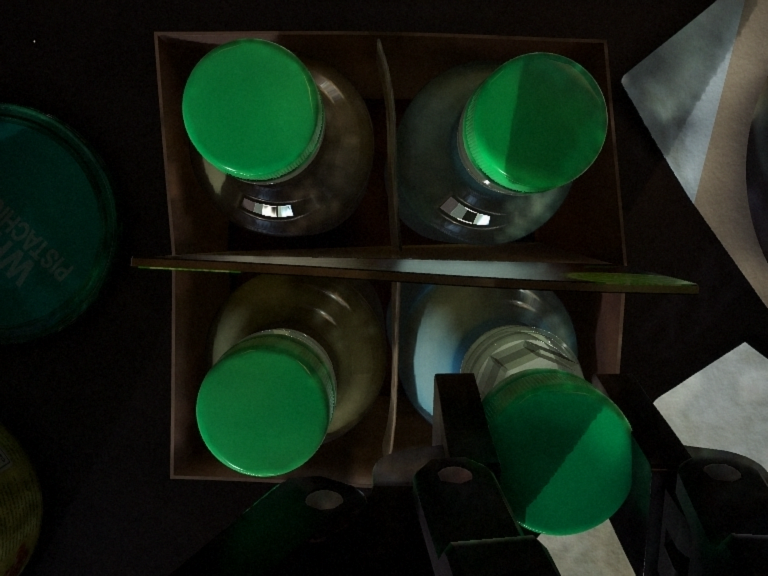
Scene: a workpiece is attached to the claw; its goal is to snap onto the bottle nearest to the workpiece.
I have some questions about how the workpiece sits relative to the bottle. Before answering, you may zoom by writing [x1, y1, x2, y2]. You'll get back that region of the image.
[370, 296, 650, 576]
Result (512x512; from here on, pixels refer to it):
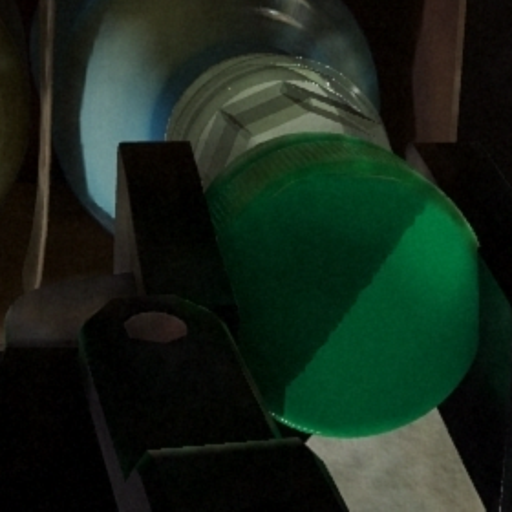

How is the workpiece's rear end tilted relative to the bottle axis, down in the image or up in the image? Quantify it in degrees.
Up, 1°

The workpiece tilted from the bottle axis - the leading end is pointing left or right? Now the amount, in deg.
Right, 1°

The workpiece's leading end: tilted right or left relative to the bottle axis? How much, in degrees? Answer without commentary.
Right, 1°

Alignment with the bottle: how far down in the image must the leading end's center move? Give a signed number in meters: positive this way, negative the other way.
-0.0042

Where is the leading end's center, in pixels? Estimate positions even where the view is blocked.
(310, 256)

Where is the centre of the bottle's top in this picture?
(311, 197)

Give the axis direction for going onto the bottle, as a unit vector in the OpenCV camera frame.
[-0.03, -0.06, 1.00]

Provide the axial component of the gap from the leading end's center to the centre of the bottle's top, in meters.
0.0092 m

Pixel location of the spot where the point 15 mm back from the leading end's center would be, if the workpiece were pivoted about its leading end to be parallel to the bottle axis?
(345, 294)

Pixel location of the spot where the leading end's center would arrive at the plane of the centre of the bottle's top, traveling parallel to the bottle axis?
(292, 236)
